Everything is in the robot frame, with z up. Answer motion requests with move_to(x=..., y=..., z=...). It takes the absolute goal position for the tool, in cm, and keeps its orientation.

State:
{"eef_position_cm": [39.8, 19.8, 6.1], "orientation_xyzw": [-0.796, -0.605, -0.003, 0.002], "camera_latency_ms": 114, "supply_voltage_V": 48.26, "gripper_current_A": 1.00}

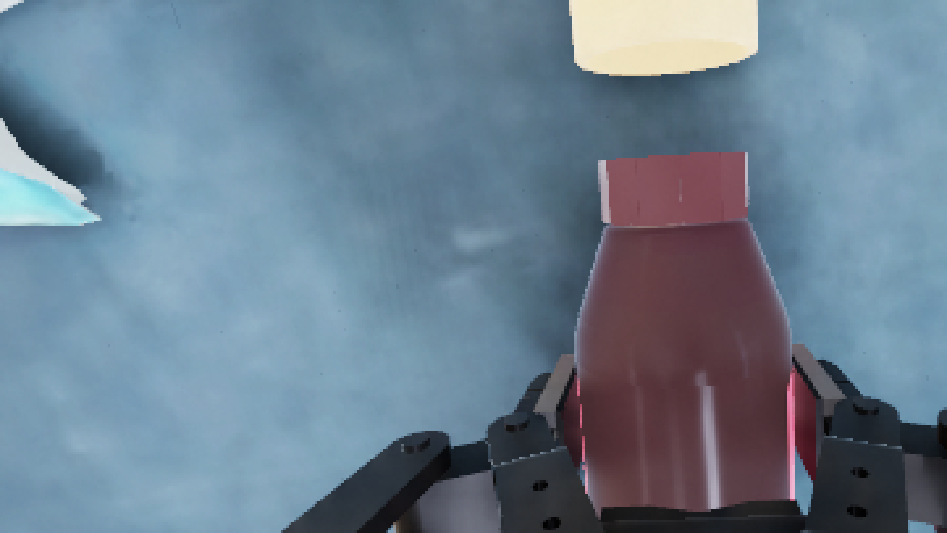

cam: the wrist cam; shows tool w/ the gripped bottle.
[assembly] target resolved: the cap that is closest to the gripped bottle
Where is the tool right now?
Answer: [39.8, 19.8, 6.1]
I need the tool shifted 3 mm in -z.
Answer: move_to(x=39.8, y=19.8, z=5.8)
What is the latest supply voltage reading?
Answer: 48.26 V
